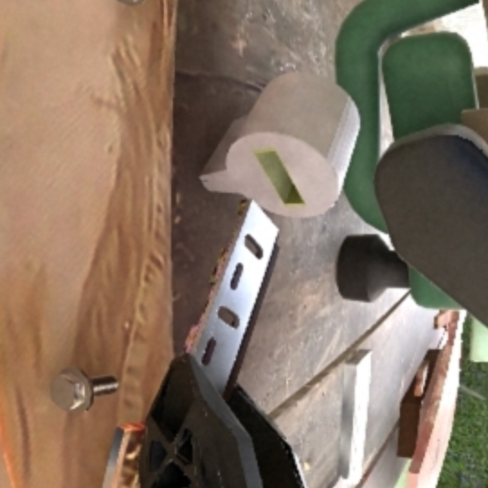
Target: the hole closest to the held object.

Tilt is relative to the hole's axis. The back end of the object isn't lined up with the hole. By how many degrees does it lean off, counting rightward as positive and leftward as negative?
+5°
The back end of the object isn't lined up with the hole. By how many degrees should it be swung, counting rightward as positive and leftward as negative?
-5°
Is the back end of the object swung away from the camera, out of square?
Yes
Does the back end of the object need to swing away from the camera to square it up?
No
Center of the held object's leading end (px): (263,218)
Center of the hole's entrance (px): (280,179)
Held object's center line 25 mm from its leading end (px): (240,282)
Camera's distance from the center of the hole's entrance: 16.0 cm
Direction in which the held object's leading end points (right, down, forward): [0.31, -0.78, 0.54]
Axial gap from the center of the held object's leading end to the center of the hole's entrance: 0.0196 m
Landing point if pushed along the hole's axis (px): (281,178)
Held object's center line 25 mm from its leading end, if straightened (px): (235,278)
